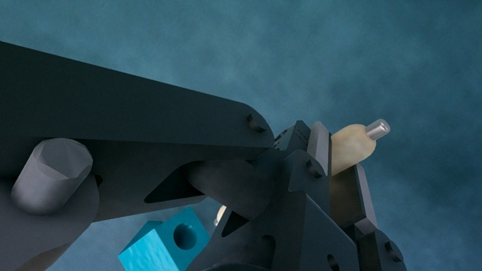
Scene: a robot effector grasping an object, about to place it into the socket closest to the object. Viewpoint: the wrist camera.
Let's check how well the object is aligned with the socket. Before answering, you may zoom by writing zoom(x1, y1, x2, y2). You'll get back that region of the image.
zoom(140, 170, 240, 270)
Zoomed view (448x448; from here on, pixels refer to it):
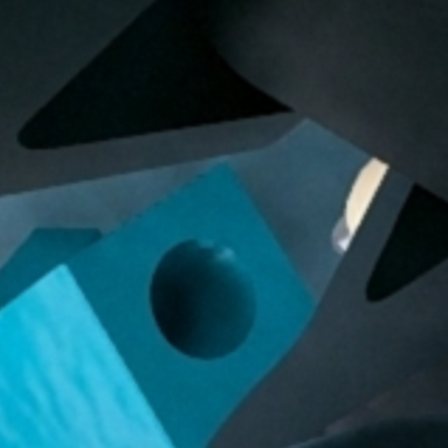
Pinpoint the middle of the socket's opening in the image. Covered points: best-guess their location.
(204, 297)
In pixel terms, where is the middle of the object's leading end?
(341, 242)
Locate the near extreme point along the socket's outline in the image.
(157, 325)
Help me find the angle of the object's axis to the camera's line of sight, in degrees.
39
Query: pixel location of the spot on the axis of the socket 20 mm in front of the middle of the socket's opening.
(291, 244)
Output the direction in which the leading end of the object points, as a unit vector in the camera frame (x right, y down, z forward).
[-0.61, 0.52, 0.60]
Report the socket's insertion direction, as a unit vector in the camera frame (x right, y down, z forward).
[-0.60, 0.52, 0.60]
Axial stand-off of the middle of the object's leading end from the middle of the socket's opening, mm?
15 mm
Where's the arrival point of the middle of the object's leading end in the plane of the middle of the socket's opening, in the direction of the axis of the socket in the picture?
(275, 281)
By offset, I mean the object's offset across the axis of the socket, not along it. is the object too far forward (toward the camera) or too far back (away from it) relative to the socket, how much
too far back, 10 mm
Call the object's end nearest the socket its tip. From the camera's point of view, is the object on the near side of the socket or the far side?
The far side.
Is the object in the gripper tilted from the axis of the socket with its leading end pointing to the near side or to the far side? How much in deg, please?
1 degree to the near side
